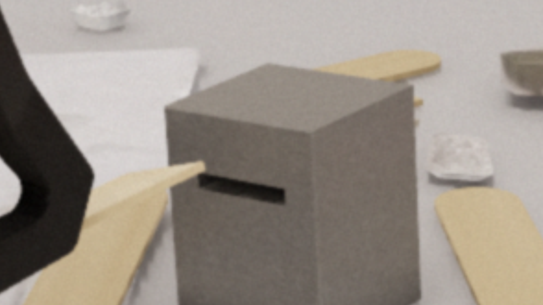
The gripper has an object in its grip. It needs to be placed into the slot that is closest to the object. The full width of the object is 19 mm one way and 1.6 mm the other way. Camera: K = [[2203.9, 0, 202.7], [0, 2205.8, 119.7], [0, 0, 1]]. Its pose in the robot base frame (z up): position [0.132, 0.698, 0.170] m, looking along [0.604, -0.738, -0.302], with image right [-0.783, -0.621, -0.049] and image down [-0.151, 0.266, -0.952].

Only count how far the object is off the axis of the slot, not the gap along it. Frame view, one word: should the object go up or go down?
down
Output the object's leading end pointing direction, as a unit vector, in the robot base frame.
[0.00, -1.00, 0.02]
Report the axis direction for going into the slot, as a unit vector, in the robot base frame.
[0.00, -1.00, 0.00]
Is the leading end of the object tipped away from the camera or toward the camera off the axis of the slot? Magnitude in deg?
1 degree toward
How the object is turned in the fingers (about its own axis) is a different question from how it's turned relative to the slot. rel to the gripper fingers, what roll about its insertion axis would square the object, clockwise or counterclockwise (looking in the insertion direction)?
clockwise
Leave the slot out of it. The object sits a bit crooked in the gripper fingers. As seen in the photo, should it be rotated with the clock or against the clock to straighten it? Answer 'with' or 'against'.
with
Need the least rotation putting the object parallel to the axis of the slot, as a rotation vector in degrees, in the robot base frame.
[1, 0, 0]
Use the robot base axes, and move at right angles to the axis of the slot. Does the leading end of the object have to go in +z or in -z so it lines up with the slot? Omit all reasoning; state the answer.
-z
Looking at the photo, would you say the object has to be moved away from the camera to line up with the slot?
Yes
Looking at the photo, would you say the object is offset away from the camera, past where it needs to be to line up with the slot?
No
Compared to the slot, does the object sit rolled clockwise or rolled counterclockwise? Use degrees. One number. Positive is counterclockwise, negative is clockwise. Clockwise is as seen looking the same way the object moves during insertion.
16
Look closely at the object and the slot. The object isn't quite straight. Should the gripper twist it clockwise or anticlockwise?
clockwise
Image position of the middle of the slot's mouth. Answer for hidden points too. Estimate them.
(241, 188)
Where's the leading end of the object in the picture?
(165, 171)
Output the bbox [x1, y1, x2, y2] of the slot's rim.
[197, 172, 285, 205]
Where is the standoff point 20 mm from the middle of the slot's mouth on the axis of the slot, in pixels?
(174, 220)
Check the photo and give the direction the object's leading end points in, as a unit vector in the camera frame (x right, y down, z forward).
[0.62, -0.29, 0.73]
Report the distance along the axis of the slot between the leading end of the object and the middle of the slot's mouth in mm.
23 mm
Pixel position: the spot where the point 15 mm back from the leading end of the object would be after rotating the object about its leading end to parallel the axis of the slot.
(111, 195)
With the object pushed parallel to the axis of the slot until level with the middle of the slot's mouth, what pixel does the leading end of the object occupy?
(244, 136)
